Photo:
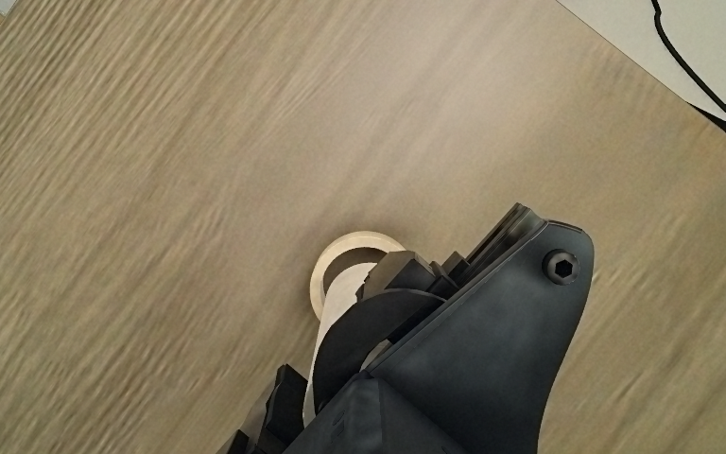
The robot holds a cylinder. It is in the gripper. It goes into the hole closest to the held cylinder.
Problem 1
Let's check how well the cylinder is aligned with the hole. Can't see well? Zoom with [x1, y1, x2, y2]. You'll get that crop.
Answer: [260, 200, 470, 410]
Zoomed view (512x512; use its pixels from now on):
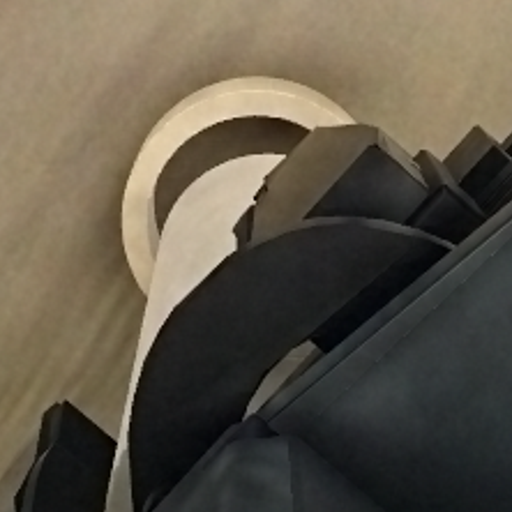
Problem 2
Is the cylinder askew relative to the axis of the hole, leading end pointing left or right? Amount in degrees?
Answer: left, 1°
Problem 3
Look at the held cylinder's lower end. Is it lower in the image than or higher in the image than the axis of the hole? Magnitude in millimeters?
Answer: higher, 2.1 mm
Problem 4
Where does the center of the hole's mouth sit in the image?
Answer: (255,222)
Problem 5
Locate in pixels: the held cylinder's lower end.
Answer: (267,261)
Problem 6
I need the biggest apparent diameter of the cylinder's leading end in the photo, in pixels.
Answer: 219 px
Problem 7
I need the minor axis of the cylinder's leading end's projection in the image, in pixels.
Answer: 213 px
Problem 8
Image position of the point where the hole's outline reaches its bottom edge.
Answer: (255,328)
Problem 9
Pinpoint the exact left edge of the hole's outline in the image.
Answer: (146,222)
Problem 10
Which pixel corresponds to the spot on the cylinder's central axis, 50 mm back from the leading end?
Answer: (272,377)
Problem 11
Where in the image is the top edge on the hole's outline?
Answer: (255,115)
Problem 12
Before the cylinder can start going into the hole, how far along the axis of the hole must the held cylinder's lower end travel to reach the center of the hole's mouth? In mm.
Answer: Can't tell exactly from nearly end-on: about 26 to 54 mm. A side view would help.
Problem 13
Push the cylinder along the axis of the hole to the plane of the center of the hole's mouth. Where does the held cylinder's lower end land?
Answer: (268,209)
